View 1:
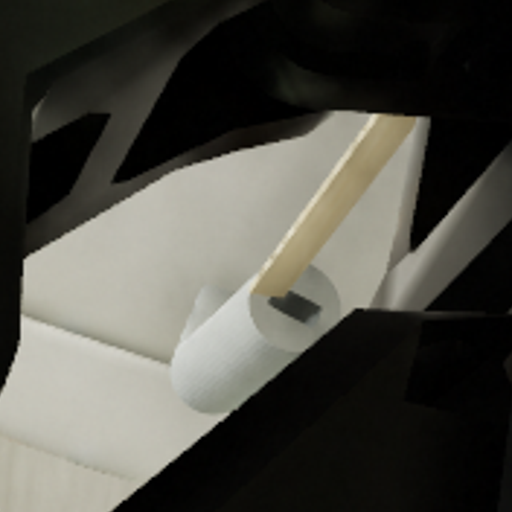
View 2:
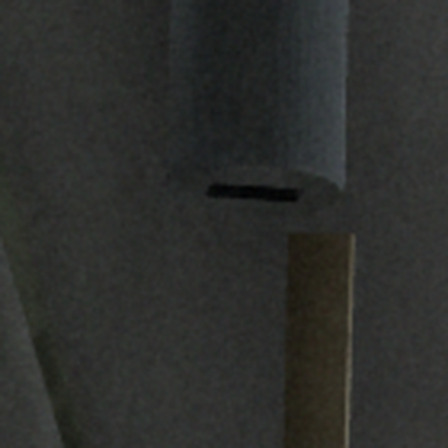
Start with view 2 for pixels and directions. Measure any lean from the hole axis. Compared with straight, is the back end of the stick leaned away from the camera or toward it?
Away from the camera

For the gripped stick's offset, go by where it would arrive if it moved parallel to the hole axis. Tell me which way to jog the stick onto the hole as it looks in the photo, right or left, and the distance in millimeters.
Left, 6 millimeters

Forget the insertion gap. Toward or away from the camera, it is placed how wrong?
Too much toward the camera

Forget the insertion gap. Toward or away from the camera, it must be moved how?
Away from the camera
